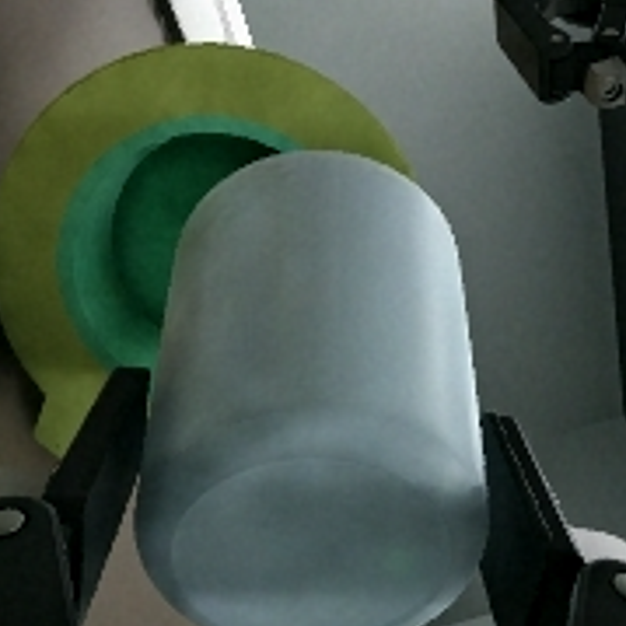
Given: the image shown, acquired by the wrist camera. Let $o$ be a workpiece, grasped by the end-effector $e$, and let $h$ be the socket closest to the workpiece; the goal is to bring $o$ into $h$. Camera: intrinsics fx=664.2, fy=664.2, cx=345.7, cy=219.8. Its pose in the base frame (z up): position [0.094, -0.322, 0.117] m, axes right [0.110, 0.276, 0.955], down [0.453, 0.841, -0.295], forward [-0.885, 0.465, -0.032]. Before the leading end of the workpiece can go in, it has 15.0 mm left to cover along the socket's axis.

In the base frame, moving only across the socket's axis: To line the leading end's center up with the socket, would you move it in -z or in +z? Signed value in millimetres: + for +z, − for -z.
-29
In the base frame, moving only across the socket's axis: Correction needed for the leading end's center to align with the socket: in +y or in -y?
-y
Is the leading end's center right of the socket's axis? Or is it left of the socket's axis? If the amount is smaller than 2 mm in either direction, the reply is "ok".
right
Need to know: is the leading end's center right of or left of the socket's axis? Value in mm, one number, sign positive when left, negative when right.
-29
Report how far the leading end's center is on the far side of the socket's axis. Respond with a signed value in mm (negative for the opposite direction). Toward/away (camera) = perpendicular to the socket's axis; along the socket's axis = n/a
-10
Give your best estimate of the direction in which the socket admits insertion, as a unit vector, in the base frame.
[-0.96, 0.28, 0.00]
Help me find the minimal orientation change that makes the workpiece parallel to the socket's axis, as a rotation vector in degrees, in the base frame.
[-1, -4, -14]
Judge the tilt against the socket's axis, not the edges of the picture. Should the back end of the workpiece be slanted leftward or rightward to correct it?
It should be slanted leftward.
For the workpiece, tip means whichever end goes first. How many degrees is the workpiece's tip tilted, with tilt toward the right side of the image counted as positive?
-5°
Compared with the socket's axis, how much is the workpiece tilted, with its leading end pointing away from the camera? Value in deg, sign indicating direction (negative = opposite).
-14
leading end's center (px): (317, 282)
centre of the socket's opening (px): (213, 271)
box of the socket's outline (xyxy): [73, 132, 350, 398]
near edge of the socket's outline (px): (253, 139)
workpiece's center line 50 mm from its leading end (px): (315, 414)
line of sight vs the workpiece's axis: 32°
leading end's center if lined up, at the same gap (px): (204, 287)
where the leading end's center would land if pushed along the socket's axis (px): (318, 267)
